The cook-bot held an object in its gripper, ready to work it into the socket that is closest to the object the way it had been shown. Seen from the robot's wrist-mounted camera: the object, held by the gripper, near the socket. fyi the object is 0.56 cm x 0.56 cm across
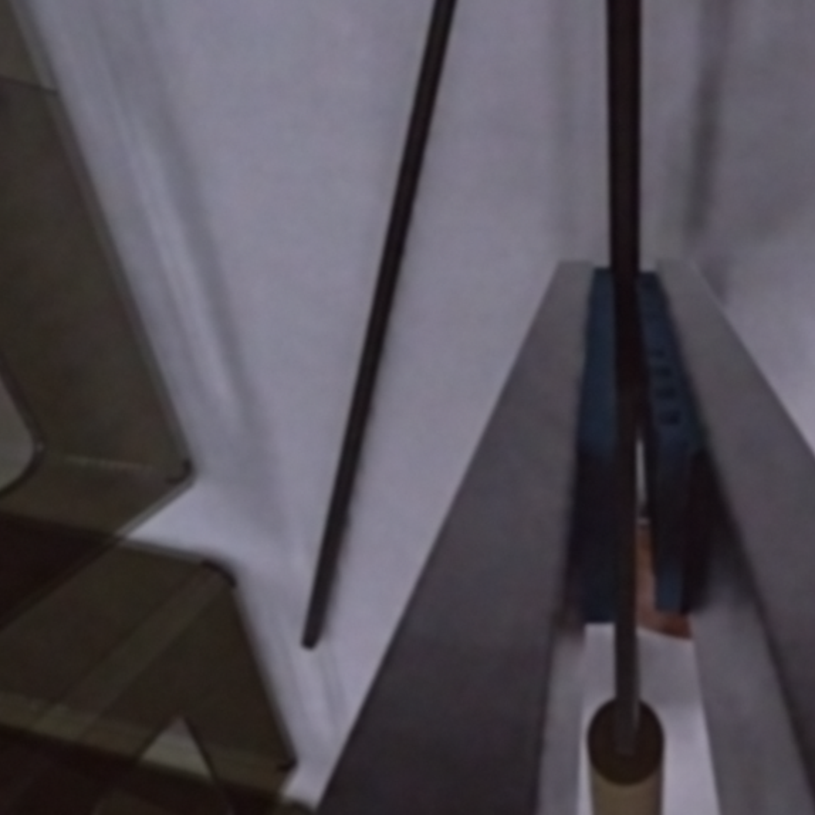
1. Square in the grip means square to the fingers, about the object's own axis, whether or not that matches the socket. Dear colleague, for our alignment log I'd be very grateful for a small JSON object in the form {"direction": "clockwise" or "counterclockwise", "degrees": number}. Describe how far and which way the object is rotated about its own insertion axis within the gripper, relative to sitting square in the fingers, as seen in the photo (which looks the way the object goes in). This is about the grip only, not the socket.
{"direction": "clockwise", "degrees": 8.5}
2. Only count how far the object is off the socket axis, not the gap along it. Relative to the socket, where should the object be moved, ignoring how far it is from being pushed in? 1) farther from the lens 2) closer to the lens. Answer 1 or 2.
1
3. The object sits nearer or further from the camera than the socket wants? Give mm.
Nearer, 2 mm.
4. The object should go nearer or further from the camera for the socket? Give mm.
Further, 2 mm.
